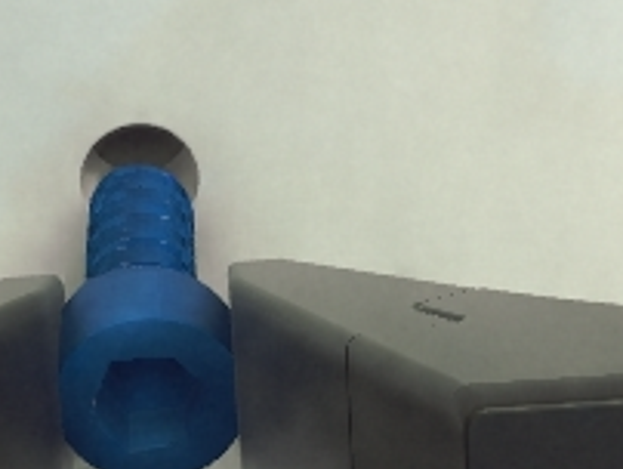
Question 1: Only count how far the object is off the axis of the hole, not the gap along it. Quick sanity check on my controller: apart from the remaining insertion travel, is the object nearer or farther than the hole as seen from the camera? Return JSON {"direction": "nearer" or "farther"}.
{"direction": "farther"}
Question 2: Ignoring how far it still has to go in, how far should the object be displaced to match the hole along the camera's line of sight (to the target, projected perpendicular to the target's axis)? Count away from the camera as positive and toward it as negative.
-1.6 mm
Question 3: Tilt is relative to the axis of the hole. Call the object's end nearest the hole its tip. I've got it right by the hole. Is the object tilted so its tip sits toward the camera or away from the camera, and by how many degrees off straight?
Tip toward the camera, 5°
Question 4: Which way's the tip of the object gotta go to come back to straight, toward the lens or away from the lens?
Away
